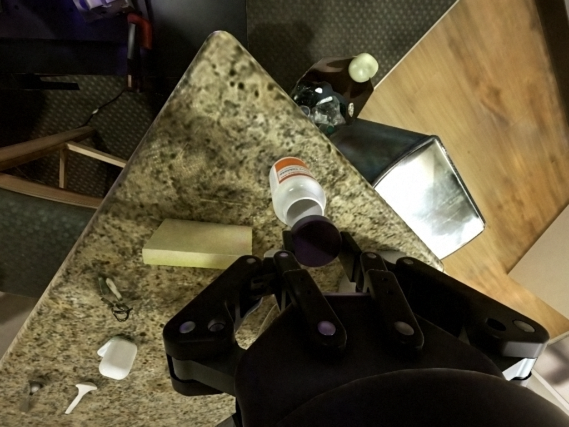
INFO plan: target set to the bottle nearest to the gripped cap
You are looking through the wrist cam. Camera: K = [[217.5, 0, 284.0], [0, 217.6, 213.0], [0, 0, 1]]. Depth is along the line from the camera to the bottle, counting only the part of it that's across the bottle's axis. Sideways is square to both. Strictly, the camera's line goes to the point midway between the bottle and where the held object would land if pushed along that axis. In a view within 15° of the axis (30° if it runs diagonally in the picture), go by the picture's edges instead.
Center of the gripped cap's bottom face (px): [313, 237]
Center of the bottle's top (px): [304, 215]
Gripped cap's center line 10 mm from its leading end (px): [315, 243]
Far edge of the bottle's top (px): [310, 230]
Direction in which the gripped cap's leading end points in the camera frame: [-0.05, -0.33, 0.94]
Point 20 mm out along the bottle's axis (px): [309, 228]
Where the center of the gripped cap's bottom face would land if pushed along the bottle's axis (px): [308, 225]

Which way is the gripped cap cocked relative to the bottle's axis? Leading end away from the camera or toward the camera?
Away

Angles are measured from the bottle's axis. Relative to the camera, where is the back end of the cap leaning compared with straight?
Toward the camera

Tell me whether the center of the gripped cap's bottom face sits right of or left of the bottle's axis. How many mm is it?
0.0 mm

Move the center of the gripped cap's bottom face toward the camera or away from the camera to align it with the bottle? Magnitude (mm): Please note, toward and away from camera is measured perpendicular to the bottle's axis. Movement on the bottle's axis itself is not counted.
Toward, 11.4 mm
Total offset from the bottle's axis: 11.4 mm
